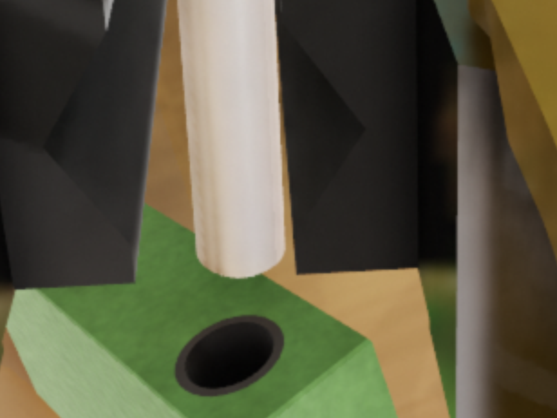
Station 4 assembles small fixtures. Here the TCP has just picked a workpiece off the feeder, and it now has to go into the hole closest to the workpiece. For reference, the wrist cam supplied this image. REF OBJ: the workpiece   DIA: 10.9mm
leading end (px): (241, 253)
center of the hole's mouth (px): (229, 354)
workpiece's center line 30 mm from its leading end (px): (228, 35)
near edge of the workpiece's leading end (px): (251, 280)
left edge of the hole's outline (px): (185, 372)
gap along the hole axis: 11.6 mm
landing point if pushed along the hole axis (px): (268, 327)
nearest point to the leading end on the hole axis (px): (199, 279)
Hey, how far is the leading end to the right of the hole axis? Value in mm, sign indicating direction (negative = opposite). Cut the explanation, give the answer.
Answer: 5.9
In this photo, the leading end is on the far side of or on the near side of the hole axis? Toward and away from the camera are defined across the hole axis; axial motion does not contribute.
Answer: far side
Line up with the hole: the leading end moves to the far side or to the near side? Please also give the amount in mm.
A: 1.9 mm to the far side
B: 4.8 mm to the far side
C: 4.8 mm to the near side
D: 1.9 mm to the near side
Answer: D
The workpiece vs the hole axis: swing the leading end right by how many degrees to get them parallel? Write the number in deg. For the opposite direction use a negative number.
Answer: 14
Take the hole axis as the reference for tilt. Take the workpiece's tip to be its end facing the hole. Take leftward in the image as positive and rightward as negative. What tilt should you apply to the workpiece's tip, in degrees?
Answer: -14°
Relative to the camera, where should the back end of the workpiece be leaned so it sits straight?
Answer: Away from the camera
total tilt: 15°
